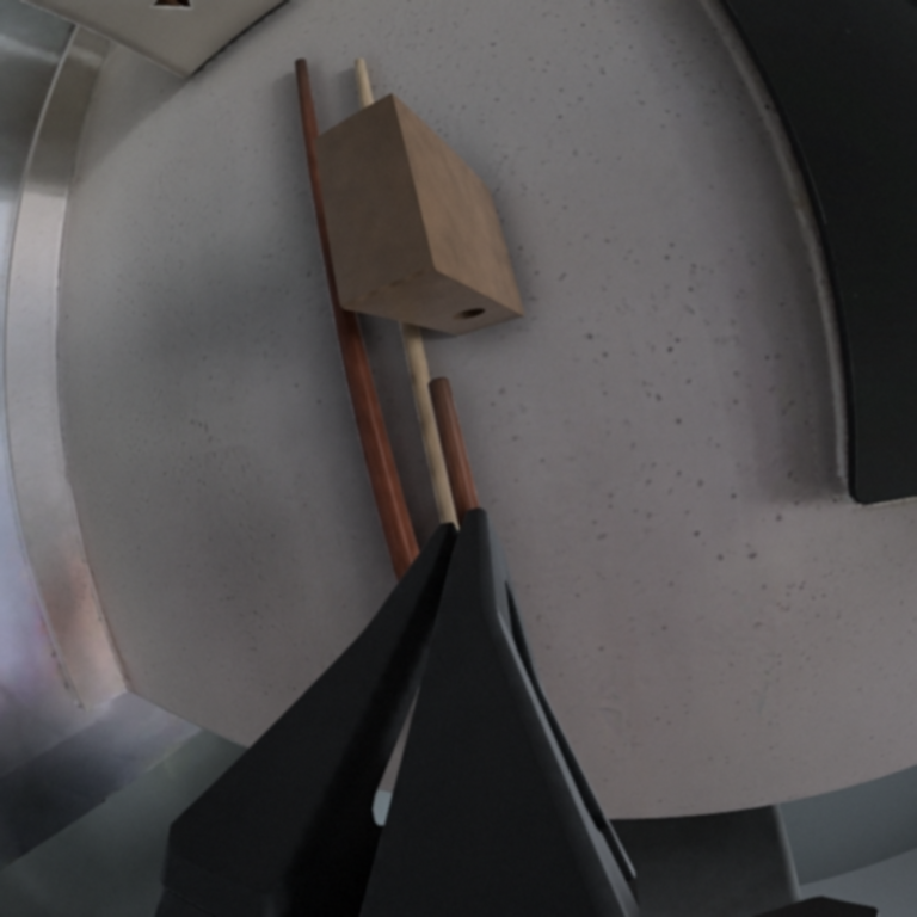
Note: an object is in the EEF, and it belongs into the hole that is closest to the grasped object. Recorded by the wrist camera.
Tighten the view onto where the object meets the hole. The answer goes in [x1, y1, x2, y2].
[320, 280, 560, 520]
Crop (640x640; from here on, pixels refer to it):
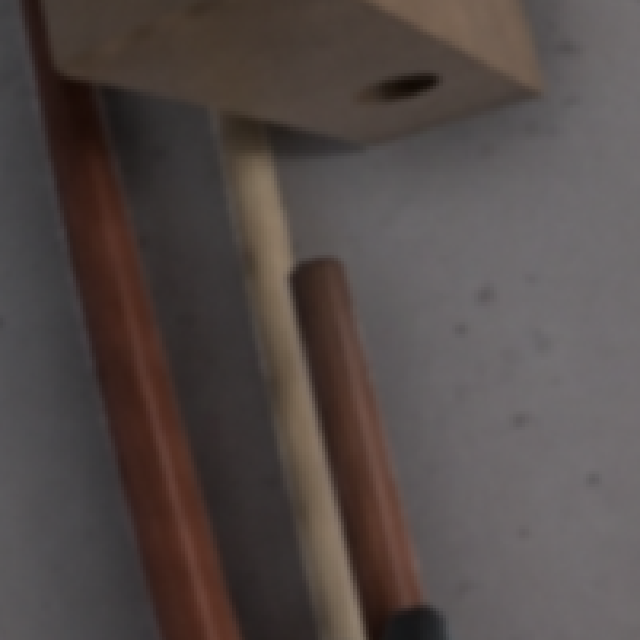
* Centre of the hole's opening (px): (397, 89)
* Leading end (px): (312, 261)
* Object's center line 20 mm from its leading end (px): (369, 508)
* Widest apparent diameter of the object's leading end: 61 px
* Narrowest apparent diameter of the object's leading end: 8 px
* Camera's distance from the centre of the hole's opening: 9.8 cm
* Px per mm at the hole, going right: 12.3
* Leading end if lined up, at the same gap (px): (432, 236)
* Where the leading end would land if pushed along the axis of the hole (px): (279, 112)
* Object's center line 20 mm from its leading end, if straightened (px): (368, 508)
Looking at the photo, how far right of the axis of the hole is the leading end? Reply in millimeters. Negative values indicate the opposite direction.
-10
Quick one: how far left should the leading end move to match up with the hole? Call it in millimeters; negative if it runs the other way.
-10
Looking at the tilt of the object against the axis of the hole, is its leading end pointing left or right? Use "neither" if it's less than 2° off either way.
neither
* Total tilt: 0°
